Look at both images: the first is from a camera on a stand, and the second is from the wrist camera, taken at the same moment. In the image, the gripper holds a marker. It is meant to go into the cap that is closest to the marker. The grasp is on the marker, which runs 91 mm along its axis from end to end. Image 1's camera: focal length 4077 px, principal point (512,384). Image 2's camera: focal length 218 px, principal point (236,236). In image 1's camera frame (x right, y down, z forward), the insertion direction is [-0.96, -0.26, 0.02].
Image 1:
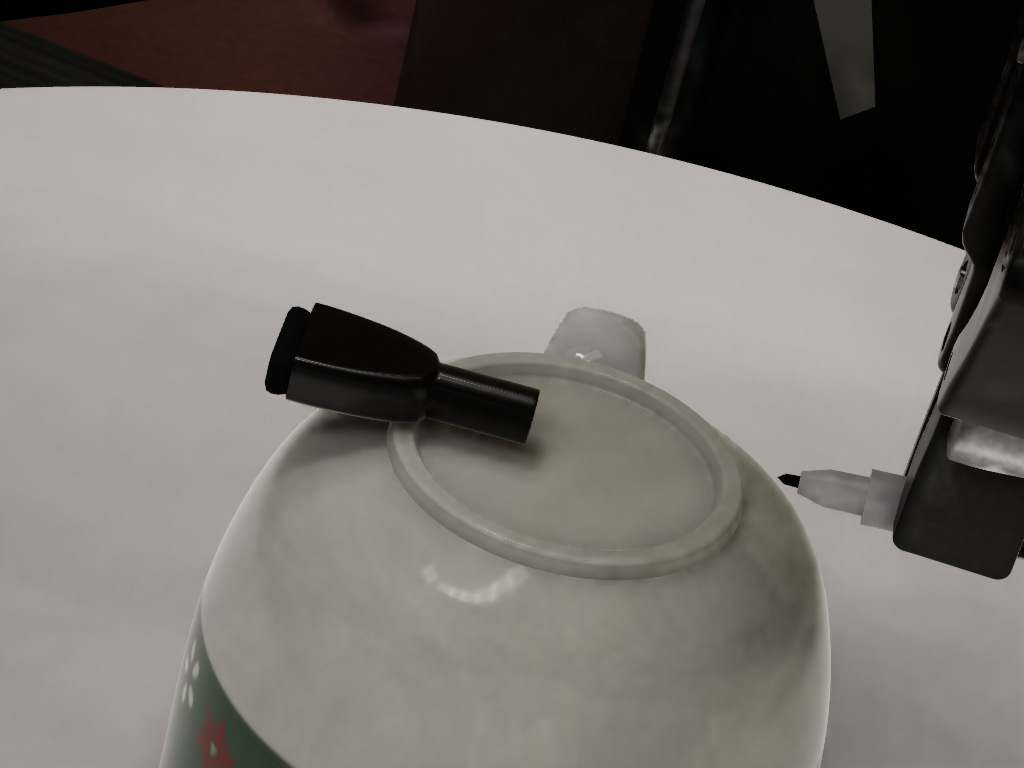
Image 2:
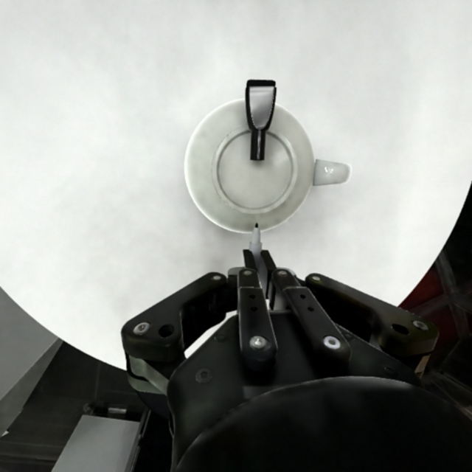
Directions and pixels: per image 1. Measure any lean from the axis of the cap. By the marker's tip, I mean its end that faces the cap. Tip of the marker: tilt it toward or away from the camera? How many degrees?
Toward, 3°
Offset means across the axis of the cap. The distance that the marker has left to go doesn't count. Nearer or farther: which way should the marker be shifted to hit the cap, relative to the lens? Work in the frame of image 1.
Nearer
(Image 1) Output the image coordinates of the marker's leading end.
(776,477)
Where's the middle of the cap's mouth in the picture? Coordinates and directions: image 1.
(533,417)
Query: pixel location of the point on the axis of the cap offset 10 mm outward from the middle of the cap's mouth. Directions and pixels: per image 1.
(587,432)
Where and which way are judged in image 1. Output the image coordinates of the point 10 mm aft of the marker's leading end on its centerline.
(832,489)
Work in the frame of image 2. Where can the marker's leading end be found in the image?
(256,222)
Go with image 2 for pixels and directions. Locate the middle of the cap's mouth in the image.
(257,160)
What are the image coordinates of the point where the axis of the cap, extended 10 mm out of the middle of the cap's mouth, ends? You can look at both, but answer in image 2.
(256,175)
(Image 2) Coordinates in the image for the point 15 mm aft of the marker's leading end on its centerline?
(255,241)
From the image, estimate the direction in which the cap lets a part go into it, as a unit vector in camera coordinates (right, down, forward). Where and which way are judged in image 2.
[0.02, -0.95, -0.30]
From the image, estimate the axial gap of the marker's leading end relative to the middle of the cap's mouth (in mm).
44
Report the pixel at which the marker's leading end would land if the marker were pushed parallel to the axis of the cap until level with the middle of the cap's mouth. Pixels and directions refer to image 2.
(260,160)
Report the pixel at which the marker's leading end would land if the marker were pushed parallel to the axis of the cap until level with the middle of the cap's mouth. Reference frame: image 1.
(534,411)
